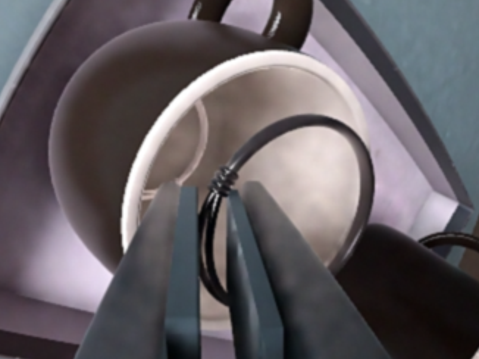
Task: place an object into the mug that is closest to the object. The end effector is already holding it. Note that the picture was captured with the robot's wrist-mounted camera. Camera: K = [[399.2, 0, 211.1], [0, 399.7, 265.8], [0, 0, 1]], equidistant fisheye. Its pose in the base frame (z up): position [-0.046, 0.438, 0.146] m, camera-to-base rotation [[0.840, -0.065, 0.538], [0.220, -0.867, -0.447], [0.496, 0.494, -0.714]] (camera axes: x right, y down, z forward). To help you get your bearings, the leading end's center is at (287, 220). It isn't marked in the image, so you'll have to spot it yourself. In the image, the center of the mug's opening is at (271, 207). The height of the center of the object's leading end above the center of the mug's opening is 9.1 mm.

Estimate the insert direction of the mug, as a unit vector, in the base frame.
[0.00, 0.00, -1.00]
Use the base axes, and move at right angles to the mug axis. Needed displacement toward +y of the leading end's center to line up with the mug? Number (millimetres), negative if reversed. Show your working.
Move toward the bottom of the picture ≈ -0.4 mm, along [-0.39, -0.92, 0.00]
Move away from the viewer ≈ 3.2 mm, along [0.92, -0.39, 0.00]
y: -0.4 × -0.92 + 3.2 × -0.39 = -0.9 mm
Answer: -0.9
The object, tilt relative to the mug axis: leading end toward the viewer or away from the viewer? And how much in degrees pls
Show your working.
If it were straight, the object would be seen about 49° from end-on
It's seen about 48° from end-on
Its rear end leans 49 - 48 = 1° toward the viewer, so its leading end points away from the viewer
Answer: 1 degree away
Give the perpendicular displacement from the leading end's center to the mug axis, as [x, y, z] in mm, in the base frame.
[3.1, -0.9, 0.0]
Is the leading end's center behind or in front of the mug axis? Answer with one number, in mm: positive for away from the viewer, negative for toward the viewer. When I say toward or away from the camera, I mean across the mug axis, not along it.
-3.2
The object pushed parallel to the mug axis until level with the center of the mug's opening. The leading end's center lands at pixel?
(262, 203)
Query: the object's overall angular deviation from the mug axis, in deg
1
